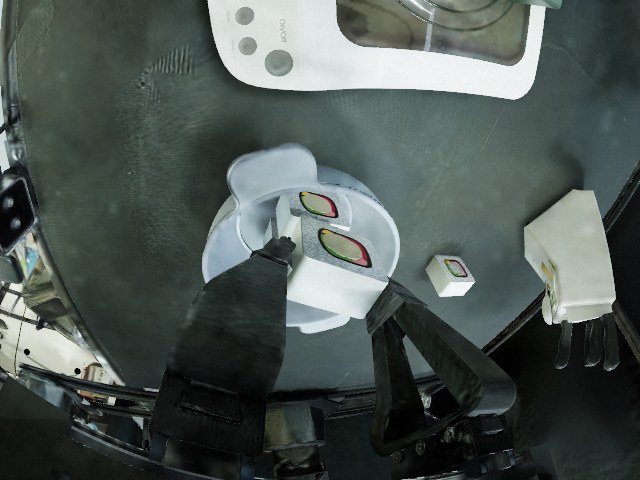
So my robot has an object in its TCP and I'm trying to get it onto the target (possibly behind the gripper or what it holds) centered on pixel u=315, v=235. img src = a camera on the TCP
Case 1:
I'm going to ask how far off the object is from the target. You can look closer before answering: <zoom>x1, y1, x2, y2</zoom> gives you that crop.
<zoom>200, 210, 400, 410</zoom>
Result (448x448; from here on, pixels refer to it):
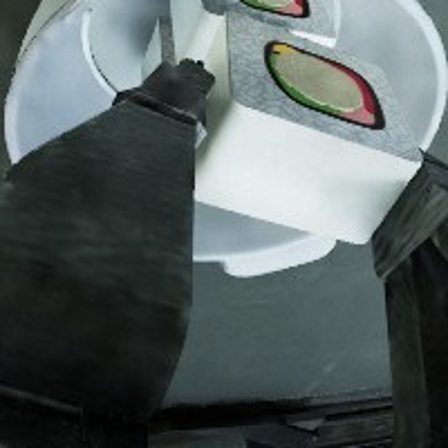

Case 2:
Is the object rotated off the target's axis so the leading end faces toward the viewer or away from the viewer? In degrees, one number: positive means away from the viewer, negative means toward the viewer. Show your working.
If it were straight, the object would be seen about 45° from end-on
It's seen about 30° from end-on
Its back end leans 45 - 30 = 15° toward the viewer, so its leading end points away from the viewer
So: 15

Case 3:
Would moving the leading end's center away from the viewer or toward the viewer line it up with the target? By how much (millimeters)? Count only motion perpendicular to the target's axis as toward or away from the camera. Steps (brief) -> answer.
Leading end at [263, 77], target at [258, 58]
Gap along the axis ≈ 7.2 mm
Pushed straight on, it lands at [258, 58]
Its miss has a component of 0.4 px away from the viewer
Scale that way ≈ 2.85 px/mm
Offset = 0.4 / 2.85 = 0.1 mm
So: 0.1 mm toward

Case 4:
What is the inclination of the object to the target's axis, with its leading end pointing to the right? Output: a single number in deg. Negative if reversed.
3
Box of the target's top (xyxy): [179, 12, 337, 97]
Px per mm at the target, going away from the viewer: 2.9
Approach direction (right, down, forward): [-0.18, -0.67, 0.72]
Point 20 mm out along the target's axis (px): [273, 114]
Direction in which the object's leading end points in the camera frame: [-0.09, -0.48, 0.87]
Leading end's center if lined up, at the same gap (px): [263, 77]
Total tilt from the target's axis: 15°
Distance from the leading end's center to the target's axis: 0.2 mm
